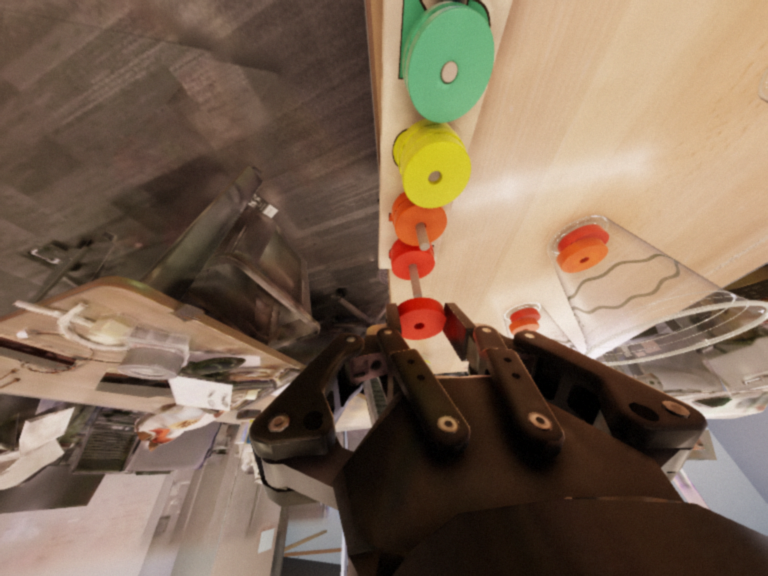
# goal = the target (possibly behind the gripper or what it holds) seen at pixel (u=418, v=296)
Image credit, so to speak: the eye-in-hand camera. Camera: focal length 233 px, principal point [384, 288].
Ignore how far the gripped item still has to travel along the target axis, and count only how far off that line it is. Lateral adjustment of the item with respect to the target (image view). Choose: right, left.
Right

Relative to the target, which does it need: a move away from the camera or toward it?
away

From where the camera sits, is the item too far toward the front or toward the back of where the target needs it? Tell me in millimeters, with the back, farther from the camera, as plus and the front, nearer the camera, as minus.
-2.3 mm

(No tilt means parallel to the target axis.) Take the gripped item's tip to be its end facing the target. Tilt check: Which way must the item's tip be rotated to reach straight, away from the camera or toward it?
The tip must be rotated 7° toward the camera.

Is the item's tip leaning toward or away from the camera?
It's leaning away from the camera.

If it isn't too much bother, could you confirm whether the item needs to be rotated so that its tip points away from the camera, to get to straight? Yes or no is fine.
No
